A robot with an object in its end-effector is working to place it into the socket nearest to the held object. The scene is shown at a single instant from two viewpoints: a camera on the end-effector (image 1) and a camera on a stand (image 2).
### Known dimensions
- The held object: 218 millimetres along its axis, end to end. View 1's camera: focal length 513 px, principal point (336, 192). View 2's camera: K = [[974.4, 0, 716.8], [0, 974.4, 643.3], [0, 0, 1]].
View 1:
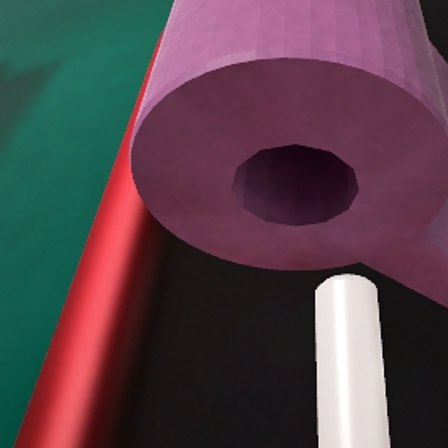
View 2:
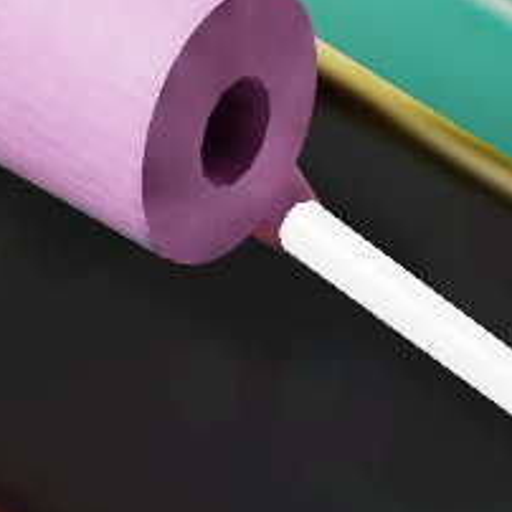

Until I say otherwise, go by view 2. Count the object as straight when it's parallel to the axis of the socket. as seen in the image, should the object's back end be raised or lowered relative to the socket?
it should be raised.

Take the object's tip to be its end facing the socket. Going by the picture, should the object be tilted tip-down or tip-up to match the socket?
tip-down

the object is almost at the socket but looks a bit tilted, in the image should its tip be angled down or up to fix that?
its tip should be angled down.

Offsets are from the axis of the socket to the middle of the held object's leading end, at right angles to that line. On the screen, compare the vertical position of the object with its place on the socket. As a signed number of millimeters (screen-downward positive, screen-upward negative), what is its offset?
+4 mm

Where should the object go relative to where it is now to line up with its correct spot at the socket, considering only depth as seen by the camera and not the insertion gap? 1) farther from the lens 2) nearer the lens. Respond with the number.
2

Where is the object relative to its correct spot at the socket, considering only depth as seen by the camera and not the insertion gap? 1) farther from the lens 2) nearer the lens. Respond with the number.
1

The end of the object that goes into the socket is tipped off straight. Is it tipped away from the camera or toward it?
toward

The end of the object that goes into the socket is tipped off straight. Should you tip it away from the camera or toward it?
away
